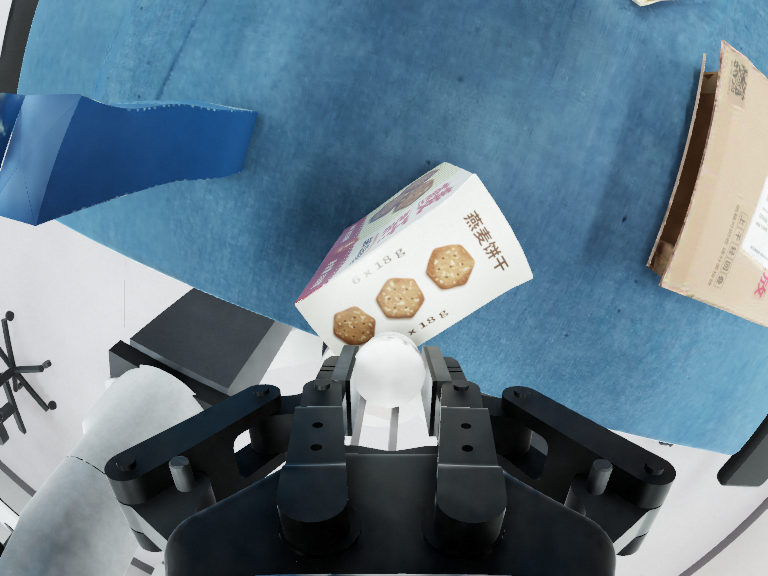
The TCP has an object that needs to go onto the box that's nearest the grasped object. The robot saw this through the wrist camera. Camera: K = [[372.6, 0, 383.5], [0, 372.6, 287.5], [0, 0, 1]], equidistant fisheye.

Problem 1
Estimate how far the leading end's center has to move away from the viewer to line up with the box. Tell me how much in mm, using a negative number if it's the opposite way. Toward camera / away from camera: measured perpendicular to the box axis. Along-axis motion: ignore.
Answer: -20
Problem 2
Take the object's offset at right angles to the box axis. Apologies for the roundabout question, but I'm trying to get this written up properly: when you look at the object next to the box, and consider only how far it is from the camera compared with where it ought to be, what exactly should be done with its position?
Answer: Move it closer to the camera
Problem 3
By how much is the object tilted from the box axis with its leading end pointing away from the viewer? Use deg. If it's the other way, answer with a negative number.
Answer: 19
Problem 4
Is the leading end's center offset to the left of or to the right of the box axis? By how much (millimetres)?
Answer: Right, 4 mm
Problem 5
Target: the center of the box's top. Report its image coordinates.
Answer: [386, 308]
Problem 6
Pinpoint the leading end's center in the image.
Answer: [390, 360]
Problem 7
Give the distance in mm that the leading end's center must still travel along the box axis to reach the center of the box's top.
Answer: 8 mm
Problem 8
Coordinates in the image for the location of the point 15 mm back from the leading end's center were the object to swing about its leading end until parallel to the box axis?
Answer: [388, 381]
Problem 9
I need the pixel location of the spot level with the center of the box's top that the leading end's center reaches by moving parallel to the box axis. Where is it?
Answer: [391, 350]
